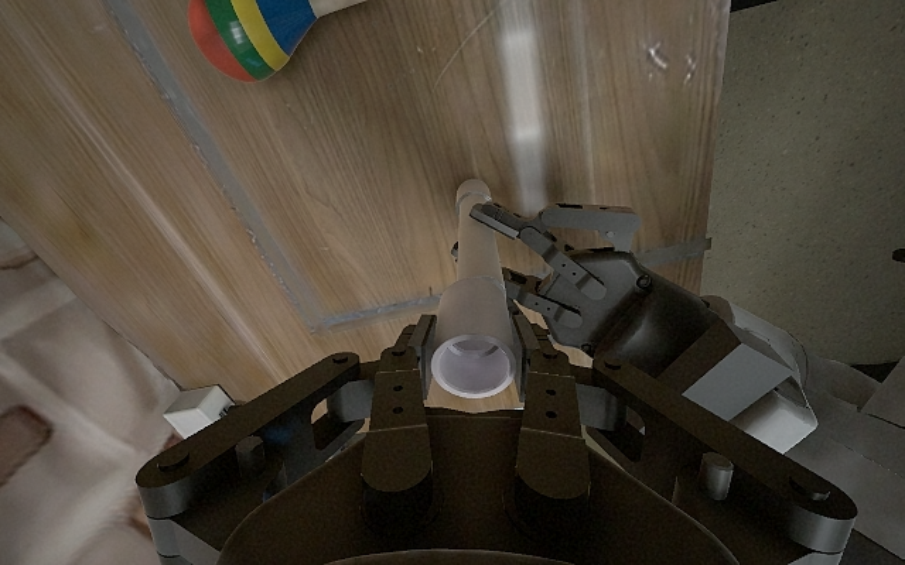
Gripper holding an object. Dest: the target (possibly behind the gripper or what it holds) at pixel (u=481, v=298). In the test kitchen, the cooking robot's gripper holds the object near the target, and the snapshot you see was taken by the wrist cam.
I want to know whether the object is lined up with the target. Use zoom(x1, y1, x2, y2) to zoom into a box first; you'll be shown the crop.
zoom(390, 230, 540, 380)
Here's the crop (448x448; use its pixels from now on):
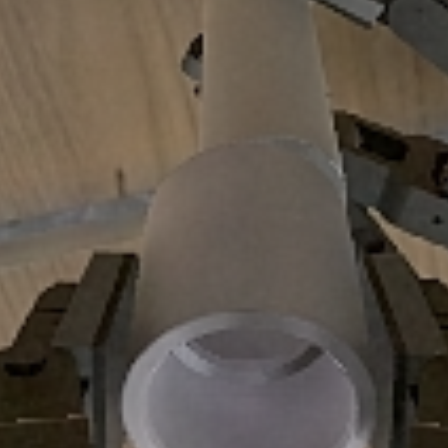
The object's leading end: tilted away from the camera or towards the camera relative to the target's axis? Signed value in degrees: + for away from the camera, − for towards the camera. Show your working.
If it were straight, the object would be seen about 35° from end-on
It's seen about 33° from end-on
Its back end leans 35 - 33 = 2° towards the camera, so its leading end points away from the camera
=> 2
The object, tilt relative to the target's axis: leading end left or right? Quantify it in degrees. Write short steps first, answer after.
Leading end at [246, 229]
30 mm back along its center line: [248, 344]
If it were straight, that would be at [250, 349]
The difference has a component of 2.2 px left
At about 7.0 px/mm, that's 2.2 / 7.0 = 0.3 mm
Its back end leans asin(0.3 / 30) = 1° that way, so its leading end points right
=> Right, 1°
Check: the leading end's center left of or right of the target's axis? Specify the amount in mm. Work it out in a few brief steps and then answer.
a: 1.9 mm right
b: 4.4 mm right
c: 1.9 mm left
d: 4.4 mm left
Leading end at [246, 229], target at [271, 203]
Gap along the axis ≈ 10.2 mm
Pushed straight on, it lands at [245, 196]
Its miss has a component of 25.0 px left
Scale that way ≈ 5.64 px/mm
Offset = 25.0 / 5.64 = 4.4 mm
=> d
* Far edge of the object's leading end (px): [251, 309]
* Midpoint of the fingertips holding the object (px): [247, 326]
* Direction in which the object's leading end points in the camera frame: [0.05, -0.49, 0.87]
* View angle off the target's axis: 34°
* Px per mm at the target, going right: 5.6
